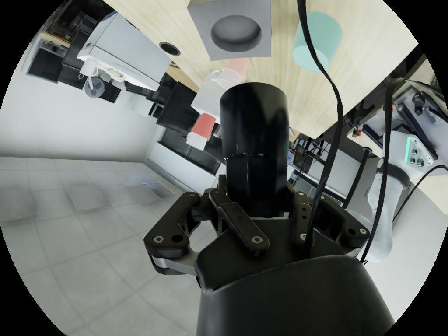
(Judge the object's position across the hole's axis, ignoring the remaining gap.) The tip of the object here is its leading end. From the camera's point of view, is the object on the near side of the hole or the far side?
The far side.

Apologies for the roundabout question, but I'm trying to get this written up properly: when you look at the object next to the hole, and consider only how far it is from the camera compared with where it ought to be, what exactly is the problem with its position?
It's too far from the camera

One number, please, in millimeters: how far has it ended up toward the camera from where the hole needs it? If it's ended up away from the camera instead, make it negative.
-3.2 mm

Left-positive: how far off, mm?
-20.2 mm

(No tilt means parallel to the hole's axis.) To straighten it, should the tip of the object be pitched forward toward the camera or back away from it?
The tip should be pitched forward toward the camera.
